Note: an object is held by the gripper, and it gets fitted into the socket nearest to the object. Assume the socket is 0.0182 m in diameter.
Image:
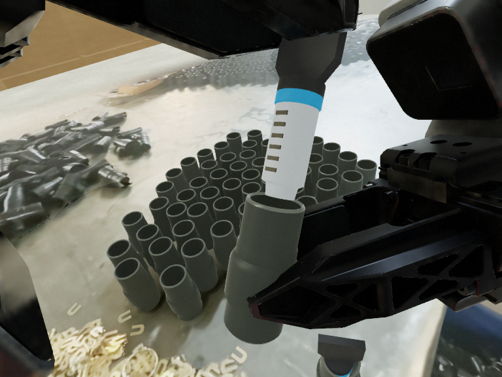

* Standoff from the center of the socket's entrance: 2.0 mm
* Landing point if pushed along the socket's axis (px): (278, 202)
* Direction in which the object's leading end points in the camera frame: [-0.19, 0.98, 0.08]
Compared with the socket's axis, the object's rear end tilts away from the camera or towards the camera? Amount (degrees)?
Away, 8 degrees
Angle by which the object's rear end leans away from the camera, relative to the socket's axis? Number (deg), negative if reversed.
+8
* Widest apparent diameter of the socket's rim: 53 px
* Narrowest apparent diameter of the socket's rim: 13 px
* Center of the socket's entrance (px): (275, 200)
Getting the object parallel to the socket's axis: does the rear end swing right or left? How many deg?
Left, 1 degree
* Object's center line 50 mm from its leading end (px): (309, 46)
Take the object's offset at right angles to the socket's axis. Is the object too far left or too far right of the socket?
right
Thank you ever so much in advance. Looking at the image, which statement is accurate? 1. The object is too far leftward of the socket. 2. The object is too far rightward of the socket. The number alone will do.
2
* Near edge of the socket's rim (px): (274, 207)
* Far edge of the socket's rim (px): (276, 194)
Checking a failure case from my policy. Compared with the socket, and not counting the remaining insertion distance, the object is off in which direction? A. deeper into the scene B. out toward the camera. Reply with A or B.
B
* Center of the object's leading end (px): (279, 197)
